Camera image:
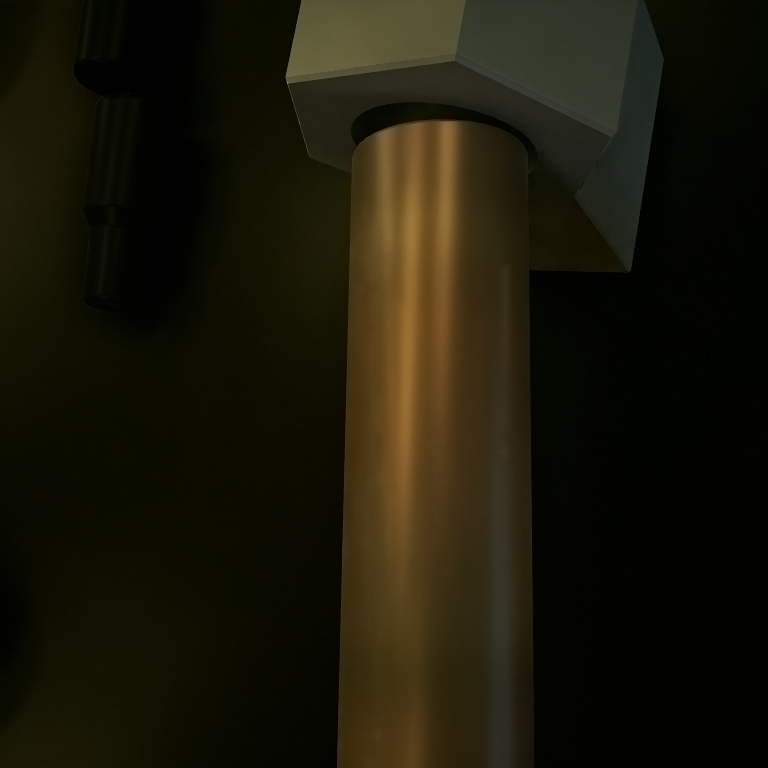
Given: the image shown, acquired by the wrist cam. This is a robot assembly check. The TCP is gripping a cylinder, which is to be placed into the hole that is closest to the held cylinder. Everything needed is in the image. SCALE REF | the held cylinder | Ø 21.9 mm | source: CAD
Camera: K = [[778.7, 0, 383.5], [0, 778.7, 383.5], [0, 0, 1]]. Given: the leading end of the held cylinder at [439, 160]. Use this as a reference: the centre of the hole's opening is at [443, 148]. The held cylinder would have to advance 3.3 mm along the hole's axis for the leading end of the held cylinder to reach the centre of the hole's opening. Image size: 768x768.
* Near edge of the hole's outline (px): [451, 105]
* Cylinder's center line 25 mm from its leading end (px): [438, 355]
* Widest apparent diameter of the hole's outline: 190 px
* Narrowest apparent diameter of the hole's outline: 78 px
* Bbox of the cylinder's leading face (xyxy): [353, 118, 527, 194]
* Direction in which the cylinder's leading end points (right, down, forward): [0.02, -0.99, 0.15]
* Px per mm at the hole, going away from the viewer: 3.1
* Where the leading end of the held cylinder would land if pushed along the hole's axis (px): [444, 135]
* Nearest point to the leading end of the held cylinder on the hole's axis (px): [439, 172]
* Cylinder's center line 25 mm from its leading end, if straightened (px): [403, 353]

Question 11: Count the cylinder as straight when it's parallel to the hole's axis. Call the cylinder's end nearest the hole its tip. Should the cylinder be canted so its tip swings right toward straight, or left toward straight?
Right

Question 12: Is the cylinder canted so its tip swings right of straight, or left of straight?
Left

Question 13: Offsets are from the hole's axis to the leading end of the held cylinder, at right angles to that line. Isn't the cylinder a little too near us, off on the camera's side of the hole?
Yes

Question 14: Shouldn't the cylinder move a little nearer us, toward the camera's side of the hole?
No

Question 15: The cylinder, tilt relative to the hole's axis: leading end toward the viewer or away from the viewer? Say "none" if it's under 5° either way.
none
